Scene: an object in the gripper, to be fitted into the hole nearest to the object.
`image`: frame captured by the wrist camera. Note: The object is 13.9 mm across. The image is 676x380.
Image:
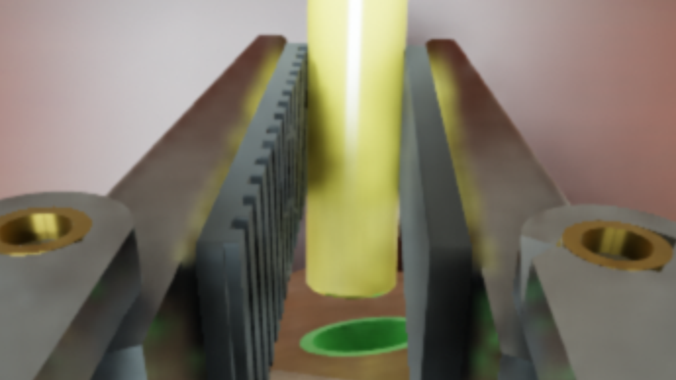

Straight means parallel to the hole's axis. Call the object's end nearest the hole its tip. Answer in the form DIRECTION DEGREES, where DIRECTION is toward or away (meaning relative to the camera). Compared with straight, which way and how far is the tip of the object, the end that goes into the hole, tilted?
away 5

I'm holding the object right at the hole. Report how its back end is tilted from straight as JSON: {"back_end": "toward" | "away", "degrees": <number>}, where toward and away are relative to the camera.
{"back_end": "toward", "degrees": 5}

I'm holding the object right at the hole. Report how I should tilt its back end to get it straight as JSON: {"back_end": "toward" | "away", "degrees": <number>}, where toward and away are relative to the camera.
{"back_end": "away", "degrees": 5}

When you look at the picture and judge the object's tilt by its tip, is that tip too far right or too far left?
The tip is too far left.

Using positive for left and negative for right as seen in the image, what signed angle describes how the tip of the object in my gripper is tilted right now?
8°

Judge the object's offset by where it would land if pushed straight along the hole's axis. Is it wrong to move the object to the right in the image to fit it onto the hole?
No

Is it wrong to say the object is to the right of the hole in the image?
Yes

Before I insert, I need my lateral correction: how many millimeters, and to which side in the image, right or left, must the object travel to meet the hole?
1.8 mm, right
